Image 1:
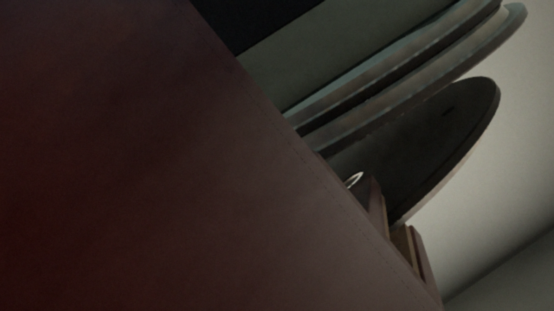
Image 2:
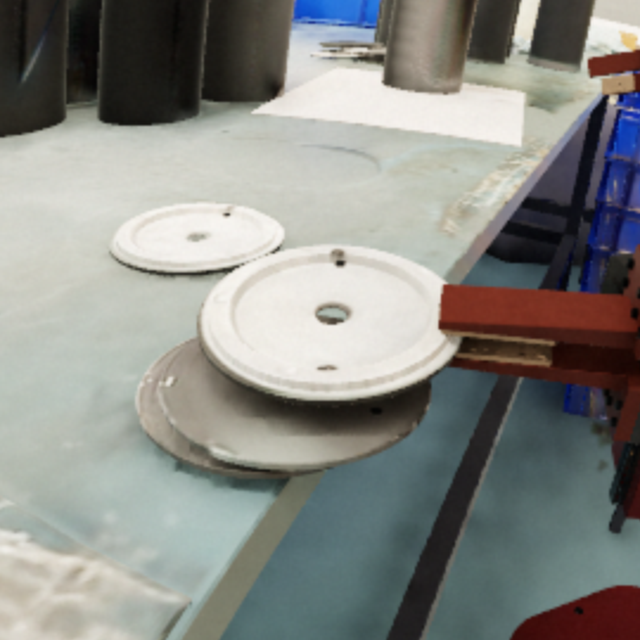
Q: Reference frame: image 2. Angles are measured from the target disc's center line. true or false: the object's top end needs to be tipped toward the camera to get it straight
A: false
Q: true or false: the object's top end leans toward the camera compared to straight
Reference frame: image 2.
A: true
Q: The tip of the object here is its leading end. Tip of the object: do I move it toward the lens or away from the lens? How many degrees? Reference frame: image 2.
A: Toward the lens, 7°
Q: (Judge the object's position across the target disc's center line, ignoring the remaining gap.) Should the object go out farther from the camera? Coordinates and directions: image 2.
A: No
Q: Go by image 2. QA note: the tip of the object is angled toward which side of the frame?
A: Right
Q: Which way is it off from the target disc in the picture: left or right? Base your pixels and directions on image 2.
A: Right
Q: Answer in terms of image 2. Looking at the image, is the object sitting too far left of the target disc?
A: No
